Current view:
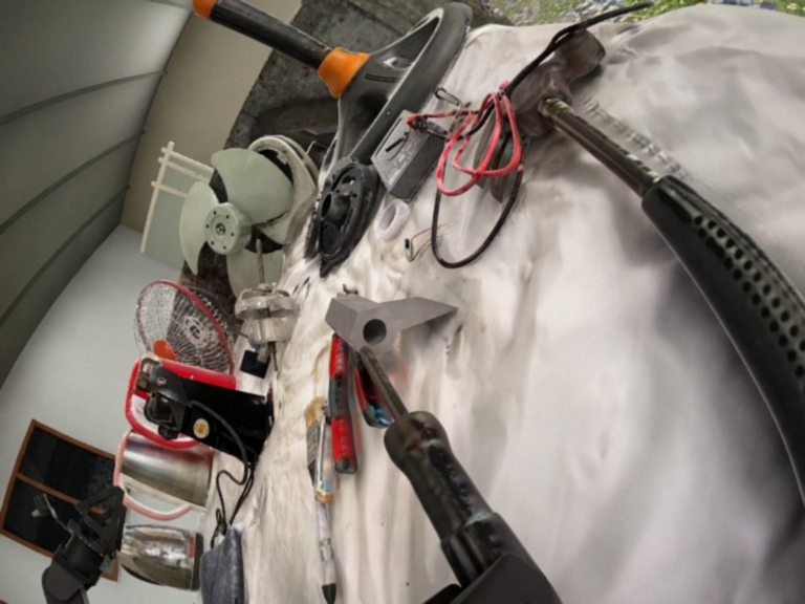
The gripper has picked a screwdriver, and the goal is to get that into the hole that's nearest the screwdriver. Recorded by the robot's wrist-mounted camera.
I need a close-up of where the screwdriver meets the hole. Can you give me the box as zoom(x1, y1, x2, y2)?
zoom(300, 290, 410, 400)
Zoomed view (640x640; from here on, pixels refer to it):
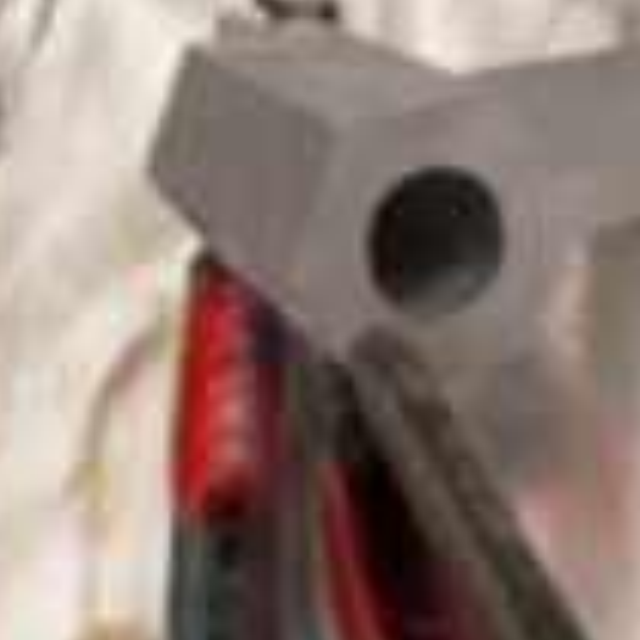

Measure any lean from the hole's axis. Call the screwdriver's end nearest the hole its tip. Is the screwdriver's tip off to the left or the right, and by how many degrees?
The right, 2°

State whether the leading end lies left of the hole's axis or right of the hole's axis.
left

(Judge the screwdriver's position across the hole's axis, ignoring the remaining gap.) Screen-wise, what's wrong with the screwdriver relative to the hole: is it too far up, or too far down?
It's too far down on the screen.

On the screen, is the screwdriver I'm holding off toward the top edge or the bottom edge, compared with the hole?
bottom

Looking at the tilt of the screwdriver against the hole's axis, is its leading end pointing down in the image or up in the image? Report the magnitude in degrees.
up, 20°

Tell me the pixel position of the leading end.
x=363, y=331

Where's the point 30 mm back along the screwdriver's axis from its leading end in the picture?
x=505, y=594

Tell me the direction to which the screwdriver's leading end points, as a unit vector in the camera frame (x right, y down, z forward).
[-0.40, -0.49, 0.78]

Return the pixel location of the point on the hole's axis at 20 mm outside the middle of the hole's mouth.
x=543, y=307

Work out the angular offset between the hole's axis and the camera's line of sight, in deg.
26°

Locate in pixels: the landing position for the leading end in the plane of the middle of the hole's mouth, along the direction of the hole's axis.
x=341, y=314

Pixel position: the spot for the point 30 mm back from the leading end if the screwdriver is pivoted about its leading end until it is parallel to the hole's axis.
x=527, y=455

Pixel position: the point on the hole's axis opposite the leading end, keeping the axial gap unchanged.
x=461, y=258
